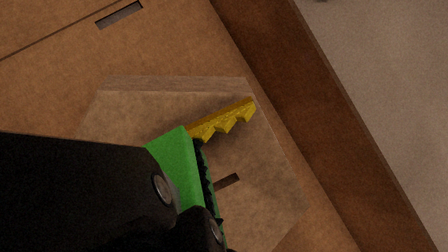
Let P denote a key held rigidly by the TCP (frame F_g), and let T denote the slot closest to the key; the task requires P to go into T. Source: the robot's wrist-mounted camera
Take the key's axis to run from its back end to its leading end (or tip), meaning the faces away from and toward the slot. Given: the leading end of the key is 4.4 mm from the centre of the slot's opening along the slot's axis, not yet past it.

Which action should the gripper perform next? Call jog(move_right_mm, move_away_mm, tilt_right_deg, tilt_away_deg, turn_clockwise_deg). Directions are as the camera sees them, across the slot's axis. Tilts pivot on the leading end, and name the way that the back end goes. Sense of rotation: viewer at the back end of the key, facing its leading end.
jog(-0.2, 31.2, -1, -10, -1)
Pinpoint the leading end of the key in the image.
[180, 131]
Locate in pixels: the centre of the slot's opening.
[175, 206]
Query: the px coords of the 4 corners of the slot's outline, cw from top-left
[114, 230], [235, 172], [240, 180], [120, 237]
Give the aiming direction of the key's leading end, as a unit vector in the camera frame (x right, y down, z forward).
[-0.02, -0.57, 0.82]
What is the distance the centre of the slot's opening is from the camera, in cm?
14.1 cm
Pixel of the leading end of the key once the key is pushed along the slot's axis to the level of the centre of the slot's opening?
[181, 126]
